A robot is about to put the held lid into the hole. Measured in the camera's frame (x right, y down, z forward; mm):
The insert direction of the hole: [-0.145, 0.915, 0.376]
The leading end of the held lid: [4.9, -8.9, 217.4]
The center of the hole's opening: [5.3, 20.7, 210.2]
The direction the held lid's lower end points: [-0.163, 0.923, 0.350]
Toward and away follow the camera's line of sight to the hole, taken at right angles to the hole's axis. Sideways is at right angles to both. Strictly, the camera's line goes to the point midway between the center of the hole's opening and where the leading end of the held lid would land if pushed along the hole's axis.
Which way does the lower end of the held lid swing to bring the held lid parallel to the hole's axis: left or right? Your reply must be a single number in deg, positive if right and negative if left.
0.9

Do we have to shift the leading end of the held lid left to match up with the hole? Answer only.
no

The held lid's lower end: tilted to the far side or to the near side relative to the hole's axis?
near side

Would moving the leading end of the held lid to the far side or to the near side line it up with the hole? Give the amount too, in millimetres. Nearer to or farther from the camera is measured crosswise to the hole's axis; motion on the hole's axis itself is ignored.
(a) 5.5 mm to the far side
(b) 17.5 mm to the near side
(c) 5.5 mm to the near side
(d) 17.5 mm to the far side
b
